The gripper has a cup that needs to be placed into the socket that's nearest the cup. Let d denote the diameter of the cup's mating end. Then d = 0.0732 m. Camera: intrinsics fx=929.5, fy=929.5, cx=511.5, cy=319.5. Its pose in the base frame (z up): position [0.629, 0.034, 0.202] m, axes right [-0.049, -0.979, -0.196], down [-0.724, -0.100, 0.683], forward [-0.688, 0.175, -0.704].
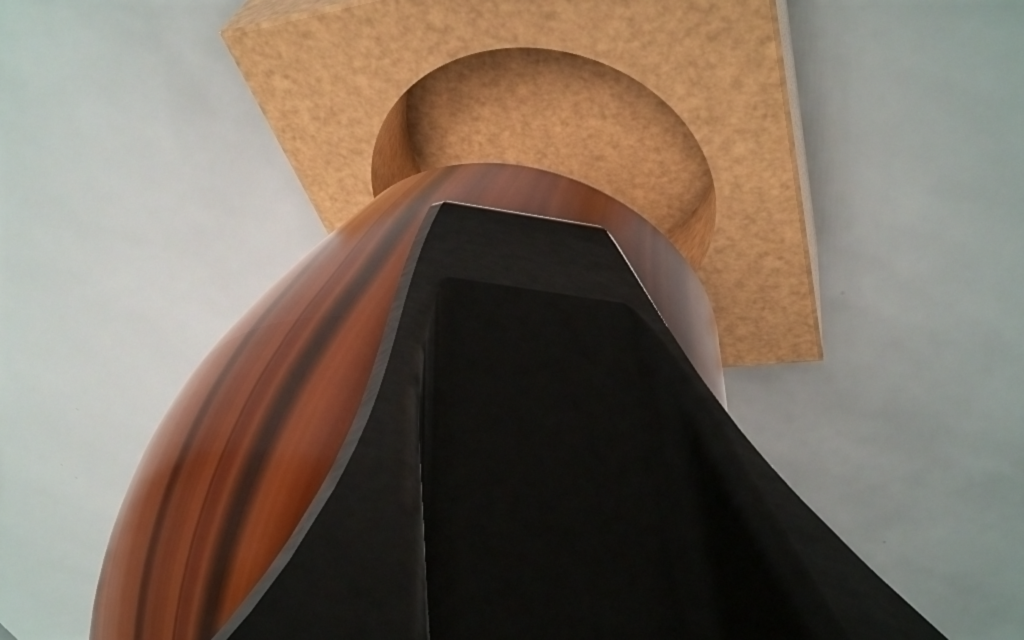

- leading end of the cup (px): (522, 325)
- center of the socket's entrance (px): (538, 208)
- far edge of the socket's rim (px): (506, 325)
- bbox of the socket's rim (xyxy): [371, 47, 715, 332]
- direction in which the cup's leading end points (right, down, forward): [0.27, -0.65, 0.71]
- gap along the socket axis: 50.8 mm
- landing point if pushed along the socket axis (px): (569, 153)

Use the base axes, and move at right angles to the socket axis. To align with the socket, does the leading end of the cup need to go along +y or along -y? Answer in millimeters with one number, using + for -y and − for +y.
-6.8

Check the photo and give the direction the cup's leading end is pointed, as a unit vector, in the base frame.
[-0.03, -0.08, -1.00]

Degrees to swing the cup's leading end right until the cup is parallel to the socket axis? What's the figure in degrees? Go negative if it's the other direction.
-5

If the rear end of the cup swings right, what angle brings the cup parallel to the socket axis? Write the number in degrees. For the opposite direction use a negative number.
5

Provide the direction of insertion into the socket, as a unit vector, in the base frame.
[0.00, 0.00, -1.00]

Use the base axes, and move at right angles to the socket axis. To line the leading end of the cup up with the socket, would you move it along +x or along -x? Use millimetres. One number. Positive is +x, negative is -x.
-14.4

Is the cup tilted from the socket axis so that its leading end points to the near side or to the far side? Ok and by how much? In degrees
far side, 1 deg

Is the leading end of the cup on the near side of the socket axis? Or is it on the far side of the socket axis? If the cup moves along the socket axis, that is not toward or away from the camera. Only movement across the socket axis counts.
near side

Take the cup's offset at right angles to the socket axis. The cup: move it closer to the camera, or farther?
Farther
